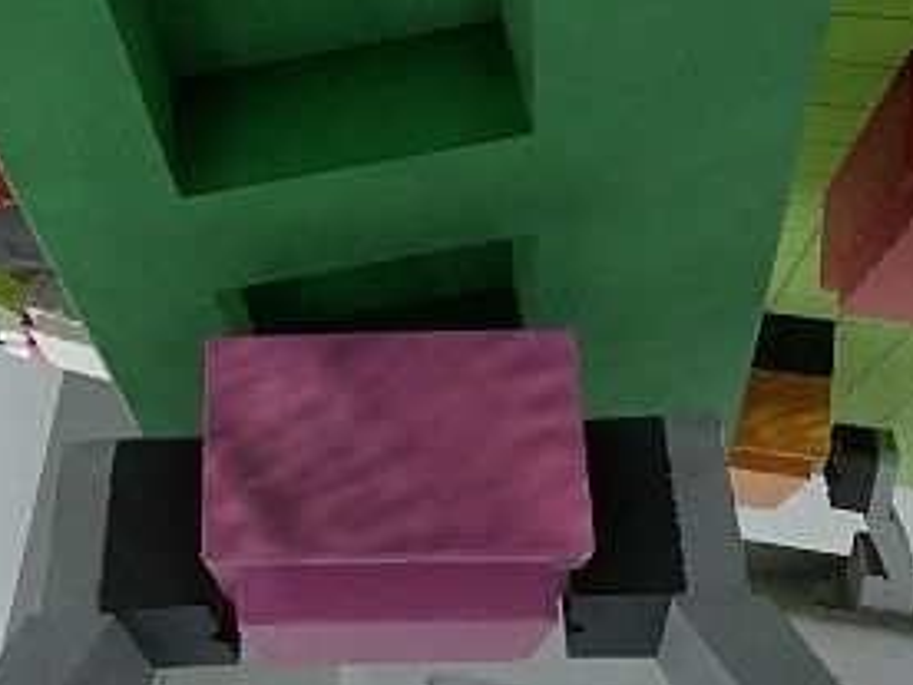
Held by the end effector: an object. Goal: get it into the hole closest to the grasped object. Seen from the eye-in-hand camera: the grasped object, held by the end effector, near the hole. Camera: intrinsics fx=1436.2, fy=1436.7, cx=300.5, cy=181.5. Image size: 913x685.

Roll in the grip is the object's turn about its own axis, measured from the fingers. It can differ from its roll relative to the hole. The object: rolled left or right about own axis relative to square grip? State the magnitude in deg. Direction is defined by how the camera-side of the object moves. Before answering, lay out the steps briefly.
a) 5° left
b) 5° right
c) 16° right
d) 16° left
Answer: Across its leading end, its midline runs from (222, 389) to (553, 383)
Square in the fingers, that would run from (224, 393) to (554, 379)
So it's rolled about 5° right
Answer: b
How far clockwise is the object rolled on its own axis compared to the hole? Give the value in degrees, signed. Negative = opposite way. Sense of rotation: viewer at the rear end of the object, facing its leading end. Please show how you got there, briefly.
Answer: Across its leading end, its midline runs from (222, 389) to (553, 383)
Matched to the hole, that would run from (224, 394) to (554, 378)
So it's rolled about 5° clockwise
Answer: 5
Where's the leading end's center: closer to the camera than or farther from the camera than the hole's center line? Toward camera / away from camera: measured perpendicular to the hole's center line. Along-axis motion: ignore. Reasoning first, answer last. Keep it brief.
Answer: Leading end at (387, 386), hole at (389, 342)
Gap along the axis ≈ 11.8 mm
Pushed straight in, it lands at (369, 283)
Its miss has a component of 61.5 px closer to the camera
Scale that way ≈ 4.93 px/mm
Offset = 61.5 / 4.93 = 12.5 mm
Answer: Closer
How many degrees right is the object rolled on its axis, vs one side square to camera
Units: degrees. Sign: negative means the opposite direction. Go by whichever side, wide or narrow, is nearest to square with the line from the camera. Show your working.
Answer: Across its leading end, its midline runs from (222, 389) to (553, 383)
Square to the camera, that would run from (222, 390) to (553, 382)
So it's rolled about 1° right
Answer: 1
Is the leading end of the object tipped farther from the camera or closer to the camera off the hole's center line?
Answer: Closer
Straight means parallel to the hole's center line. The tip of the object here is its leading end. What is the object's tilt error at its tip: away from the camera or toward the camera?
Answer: The tip is off by 10° toward the camera.
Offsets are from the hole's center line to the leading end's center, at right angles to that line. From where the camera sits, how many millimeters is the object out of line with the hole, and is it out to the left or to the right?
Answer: 1.0 mm, to the left
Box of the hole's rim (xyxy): [213, 233, 539, 434]
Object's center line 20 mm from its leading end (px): (394, 600)
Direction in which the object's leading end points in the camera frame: [-0.01, -0.90, 0.43]
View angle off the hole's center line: 60°
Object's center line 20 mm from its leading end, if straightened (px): (422, 587)
